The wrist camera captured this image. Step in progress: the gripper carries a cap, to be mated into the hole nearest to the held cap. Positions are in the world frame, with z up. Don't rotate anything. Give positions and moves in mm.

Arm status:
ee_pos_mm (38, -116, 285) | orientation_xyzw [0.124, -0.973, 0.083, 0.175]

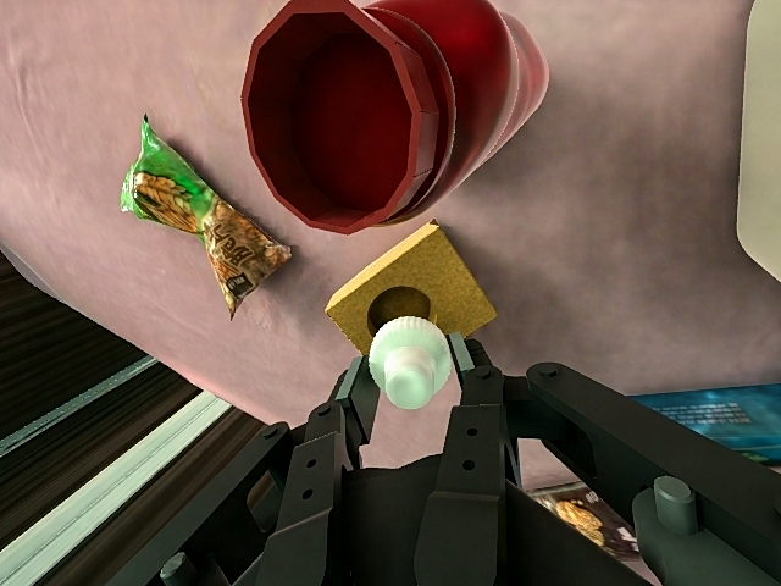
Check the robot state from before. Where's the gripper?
(38, -116, 285)
